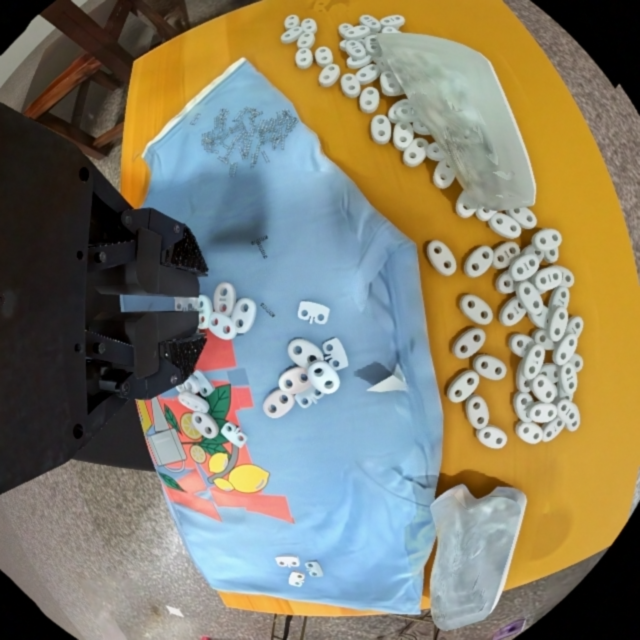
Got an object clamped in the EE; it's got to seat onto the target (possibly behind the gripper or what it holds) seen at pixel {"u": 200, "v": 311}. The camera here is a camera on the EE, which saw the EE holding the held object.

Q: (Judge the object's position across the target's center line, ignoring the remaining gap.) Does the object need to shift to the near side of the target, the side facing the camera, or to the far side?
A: near
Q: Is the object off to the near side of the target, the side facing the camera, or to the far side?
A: far
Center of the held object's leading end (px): (187, 304)
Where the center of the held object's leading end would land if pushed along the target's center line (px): (189, 304)
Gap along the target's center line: 3 mm
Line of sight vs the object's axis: 42°
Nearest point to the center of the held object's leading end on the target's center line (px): (198, 311)
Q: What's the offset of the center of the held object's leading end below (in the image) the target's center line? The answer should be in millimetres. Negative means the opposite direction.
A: -4
